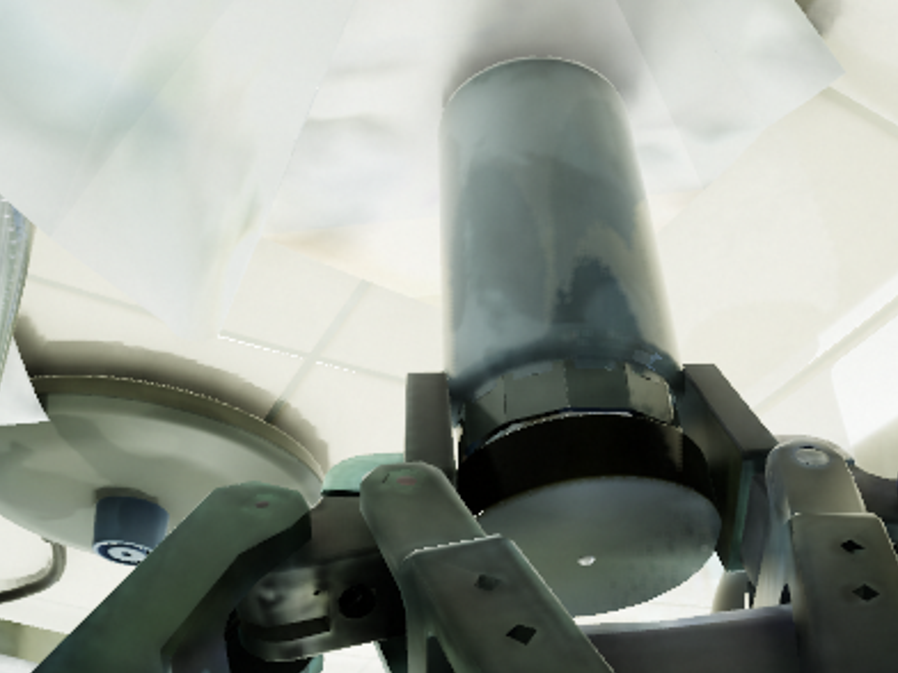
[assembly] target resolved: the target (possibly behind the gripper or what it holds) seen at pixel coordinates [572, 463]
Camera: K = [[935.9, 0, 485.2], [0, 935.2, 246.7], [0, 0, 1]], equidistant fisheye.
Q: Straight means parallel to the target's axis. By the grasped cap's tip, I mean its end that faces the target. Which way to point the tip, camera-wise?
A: Toward the camera.
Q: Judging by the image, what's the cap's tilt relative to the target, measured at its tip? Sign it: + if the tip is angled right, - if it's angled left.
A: -2°
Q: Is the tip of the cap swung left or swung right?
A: It's swung left.
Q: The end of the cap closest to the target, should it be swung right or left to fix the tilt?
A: It should be swung right.
